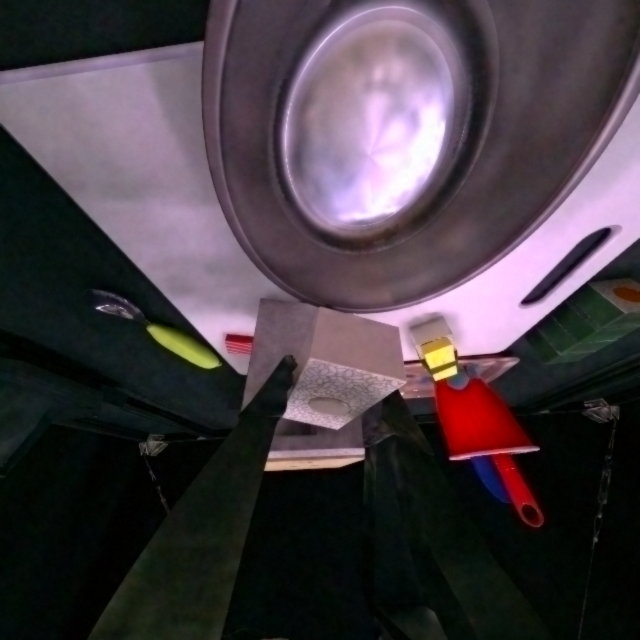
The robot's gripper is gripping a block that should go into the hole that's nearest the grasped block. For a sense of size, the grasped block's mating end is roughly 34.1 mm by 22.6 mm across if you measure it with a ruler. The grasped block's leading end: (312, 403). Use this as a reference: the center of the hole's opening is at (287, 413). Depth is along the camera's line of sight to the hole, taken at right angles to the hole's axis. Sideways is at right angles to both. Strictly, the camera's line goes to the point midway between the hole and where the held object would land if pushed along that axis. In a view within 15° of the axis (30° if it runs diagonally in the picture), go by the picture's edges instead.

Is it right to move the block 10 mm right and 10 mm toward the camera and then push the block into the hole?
No. That move goes the wrong way. Roll the block 11 degrees counterclockwise, as seen from its rear end. Move the block 10 mm left and 10 mm toward the camera. Then slide it straight in.
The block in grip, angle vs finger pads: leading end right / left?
right
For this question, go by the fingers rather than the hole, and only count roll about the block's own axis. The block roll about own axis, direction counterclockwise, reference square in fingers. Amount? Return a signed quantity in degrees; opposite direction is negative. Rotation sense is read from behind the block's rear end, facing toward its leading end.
-3
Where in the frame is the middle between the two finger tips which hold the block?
(332, 364)
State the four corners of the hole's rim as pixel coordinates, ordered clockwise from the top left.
(259, 393), (315, 394), (316, 435), (254, 436)
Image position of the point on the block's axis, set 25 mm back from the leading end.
(322, 388)
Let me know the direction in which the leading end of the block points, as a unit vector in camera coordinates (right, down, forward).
[-0.23, 0.61, 0.75]
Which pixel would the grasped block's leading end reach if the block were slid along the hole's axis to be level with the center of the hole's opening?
(309, 407)
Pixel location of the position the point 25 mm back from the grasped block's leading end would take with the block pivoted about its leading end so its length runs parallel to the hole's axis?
(322, 388)
